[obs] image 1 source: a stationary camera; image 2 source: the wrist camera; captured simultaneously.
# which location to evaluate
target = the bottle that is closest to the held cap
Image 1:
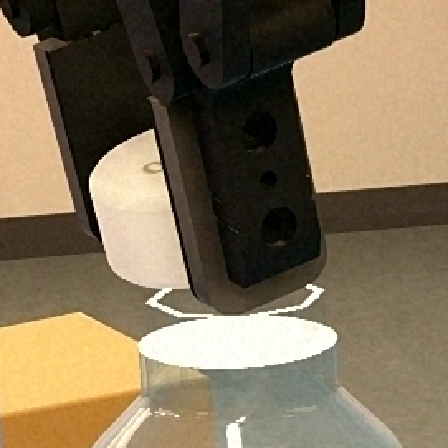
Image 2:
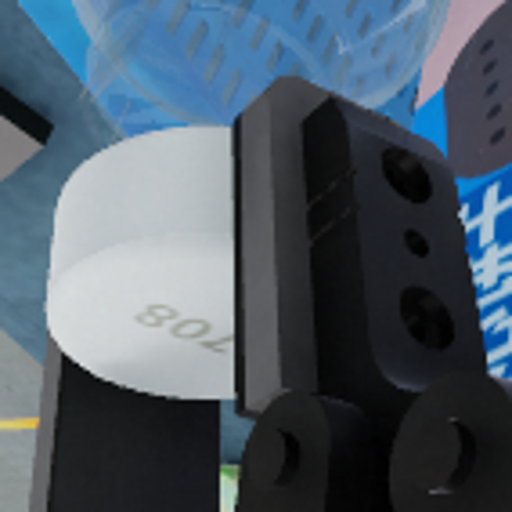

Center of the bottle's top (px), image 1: [235, 295]
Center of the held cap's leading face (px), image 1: [214, 242]
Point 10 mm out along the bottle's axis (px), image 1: [232, 238]
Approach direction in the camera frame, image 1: [0.06, 0.96, 0.28]
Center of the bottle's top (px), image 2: [191, 141]
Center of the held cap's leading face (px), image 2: [207, 215]
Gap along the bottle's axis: 10.2 mm
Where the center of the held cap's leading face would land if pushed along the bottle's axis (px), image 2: [228, 152]
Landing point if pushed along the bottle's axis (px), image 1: [217, 302]
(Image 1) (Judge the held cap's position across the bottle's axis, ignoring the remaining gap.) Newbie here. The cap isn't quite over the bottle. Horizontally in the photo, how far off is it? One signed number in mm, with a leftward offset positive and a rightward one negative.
+3.1 mm
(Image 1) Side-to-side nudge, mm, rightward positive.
3.1 mm
